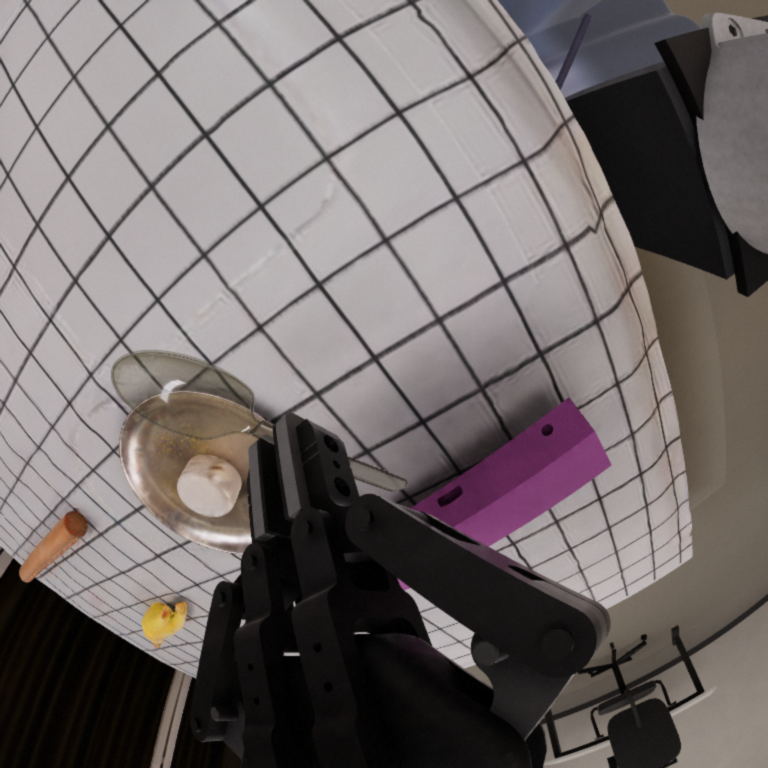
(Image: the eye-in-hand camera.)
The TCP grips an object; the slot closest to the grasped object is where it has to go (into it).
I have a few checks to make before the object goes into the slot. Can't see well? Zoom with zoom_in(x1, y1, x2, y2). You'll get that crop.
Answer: zoom_in(360, 400, 510, 550)
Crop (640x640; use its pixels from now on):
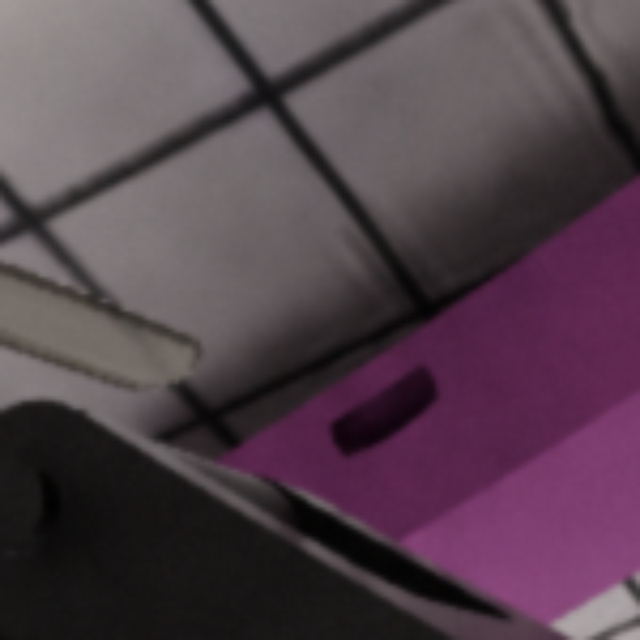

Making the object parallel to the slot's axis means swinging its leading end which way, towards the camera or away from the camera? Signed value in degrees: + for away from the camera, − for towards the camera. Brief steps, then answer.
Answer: Leading end at x=184, y=373
20 mm back along its center line: x=74, y=332
If it were straight, that would be at x=68, y=316
The difference has a component of 12.0 px towards the camera
At about 6.78 px/mm, that's 12.0 / 6.78 = 1.8 mm
Its tail end leans asin(1.8 / 20) = 5° that way, so its leading end points away from the camera
=> -5

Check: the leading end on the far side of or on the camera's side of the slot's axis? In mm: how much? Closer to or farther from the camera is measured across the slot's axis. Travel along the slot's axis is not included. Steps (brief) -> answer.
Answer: Leading end at x=184, y=373, slot at x=384, y=414
Gap along the axis ≈ 22.9 mm
Pushed straight in, it lands at x=297, y=427
Its miss has a component of 71.7 px away from the camera
Scale that way ≈ 6.7 px/mm
Offset = 71.7 / 6.7 = 10.7 mm
=> 10.7 mm to the far side

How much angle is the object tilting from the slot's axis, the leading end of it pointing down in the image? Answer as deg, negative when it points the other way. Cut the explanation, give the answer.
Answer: -3
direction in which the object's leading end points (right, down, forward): [0.60, 0.41, 0.69]
